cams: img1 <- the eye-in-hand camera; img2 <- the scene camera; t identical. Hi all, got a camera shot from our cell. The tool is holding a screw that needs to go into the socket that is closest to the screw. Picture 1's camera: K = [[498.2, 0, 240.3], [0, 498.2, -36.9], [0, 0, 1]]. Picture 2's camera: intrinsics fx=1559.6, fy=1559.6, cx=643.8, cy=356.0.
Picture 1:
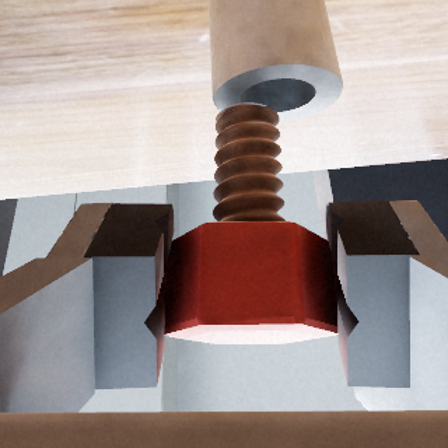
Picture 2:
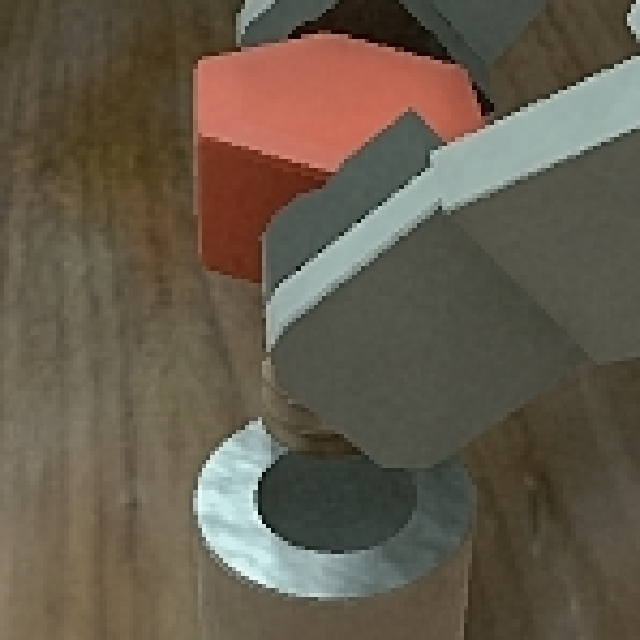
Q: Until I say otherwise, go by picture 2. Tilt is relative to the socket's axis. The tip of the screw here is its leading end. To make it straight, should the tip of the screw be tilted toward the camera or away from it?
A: The tip should be tilted 4° away from the camera.

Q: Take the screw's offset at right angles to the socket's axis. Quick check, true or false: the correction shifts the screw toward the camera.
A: True

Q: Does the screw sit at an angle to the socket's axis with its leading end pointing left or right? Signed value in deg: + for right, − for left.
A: -1

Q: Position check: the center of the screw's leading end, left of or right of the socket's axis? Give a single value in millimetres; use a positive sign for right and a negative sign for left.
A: -0.9

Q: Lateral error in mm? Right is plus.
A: -0.9 mm
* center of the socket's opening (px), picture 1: [278, 96]
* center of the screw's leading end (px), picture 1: [247, 114]
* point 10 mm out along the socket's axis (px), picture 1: [284, 147]
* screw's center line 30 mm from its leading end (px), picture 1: [250, 302]
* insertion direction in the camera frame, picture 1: [-0.07, -0.76, 0.65]
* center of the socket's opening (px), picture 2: [336, 494]
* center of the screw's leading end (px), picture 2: [328, 425]
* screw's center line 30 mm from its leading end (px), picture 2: [339, 142]
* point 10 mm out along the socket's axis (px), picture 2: [338, 414]
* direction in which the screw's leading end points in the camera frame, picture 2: [-0.15, 0.81, 0.57]
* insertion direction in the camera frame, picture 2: [-0.14, 0.76, 0.63]
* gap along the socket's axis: 3.0 mm
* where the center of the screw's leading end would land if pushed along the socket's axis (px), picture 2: [328, 448]
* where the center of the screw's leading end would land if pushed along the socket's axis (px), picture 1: [246, 99]
